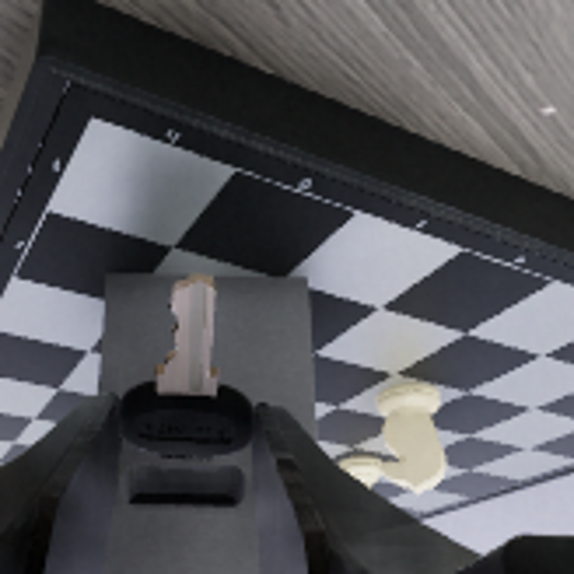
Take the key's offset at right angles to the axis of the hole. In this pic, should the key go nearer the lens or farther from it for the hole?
Farther
